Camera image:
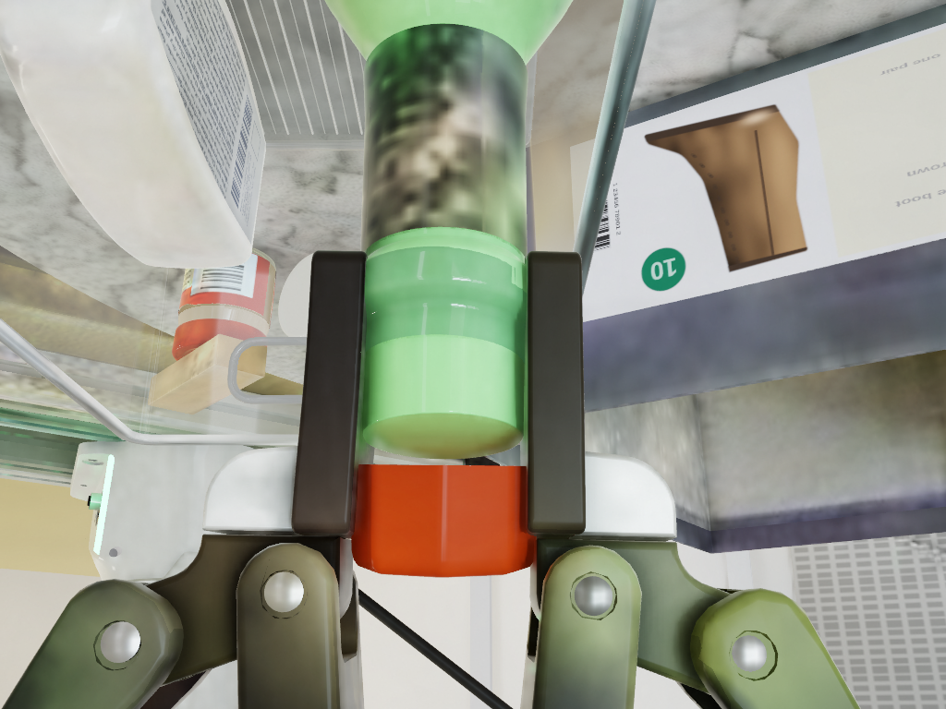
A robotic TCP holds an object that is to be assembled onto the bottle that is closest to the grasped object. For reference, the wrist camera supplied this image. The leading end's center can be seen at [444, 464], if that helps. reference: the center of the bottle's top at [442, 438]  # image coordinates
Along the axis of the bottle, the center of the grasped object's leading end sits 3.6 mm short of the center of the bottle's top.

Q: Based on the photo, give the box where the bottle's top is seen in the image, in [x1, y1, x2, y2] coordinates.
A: [361, 412, 522, 460]
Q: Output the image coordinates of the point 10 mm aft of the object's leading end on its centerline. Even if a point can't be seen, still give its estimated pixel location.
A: [443, 540]
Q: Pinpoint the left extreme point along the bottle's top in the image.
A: [360, 437]
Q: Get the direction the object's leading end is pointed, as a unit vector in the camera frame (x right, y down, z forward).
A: [0.01, -0.99, 0.12]
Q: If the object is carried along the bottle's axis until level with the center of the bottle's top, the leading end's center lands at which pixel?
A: [445, 438]
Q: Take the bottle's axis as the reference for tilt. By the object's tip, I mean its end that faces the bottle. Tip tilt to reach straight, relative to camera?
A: 15° away from the camera.
